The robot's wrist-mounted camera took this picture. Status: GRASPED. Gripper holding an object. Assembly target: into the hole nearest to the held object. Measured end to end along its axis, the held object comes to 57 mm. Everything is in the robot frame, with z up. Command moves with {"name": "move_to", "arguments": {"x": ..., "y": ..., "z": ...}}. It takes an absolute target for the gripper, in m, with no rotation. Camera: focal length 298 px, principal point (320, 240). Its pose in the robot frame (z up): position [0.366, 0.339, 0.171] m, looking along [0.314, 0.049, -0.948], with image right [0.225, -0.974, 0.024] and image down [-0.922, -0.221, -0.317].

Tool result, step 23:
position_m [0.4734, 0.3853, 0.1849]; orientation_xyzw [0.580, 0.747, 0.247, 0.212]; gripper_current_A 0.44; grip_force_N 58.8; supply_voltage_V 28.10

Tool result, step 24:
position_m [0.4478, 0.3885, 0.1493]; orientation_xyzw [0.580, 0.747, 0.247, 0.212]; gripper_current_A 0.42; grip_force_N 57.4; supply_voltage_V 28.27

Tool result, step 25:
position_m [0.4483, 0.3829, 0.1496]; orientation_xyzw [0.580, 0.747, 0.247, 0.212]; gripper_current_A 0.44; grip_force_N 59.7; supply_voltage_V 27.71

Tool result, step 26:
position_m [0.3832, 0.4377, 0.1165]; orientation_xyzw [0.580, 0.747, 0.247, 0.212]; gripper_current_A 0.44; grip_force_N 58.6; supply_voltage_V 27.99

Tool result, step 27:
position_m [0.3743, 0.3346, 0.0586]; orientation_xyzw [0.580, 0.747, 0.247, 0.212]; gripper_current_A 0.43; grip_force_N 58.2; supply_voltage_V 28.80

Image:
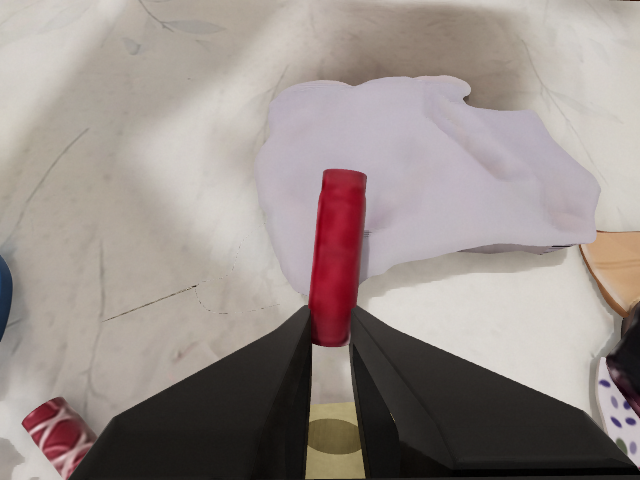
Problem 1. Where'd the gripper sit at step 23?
[0.4734, 0.3853, 0.1849]
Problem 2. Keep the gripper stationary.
{"name": "move_to", "arguments": {"x": 0.3743, "y": 0.3346, "z": 0.0586}}
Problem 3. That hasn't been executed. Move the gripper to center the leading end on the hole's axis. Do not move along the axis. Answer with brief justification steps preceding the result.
Now at [0.3743, 0.3346, 0.0586]
Move by [0.0011, -0.0050, -0.0015]
x: 0.3743 + 0.0011 = 0.3754
y: 0.3346 - 0.0050 = 0.3296
z: 0.0586 - 0.0015 = 0.0571
So: {"name": "move_to", "arguments": {"x": 0.3754, "y": 0.3296, "z": 0.0571}}
